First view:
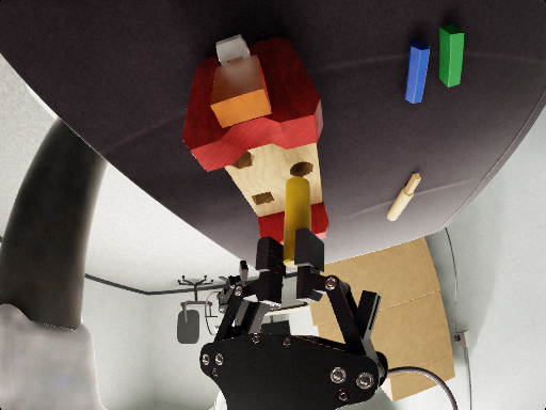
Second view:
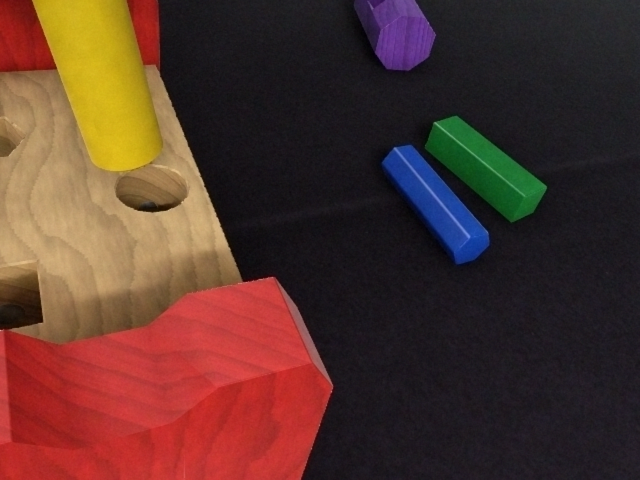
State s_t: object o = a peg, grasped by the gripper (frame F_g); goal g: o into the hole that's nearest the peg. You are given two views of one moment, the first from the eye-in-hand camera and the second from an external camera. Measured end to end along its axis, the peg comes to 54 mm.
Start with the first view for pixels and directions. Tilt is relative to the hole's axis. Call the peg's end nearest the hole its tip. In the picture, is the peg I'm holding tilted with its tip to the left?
No
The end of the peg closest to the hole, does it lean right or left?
It leans right.
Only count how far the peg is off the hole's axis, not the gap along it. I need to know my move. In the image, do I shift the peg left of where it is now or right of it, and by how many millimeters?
Right of it, 4.8 mm
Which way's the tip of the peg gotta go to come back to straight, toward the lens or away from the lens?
Toward
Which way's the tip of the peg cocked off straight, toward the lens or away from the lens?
Away
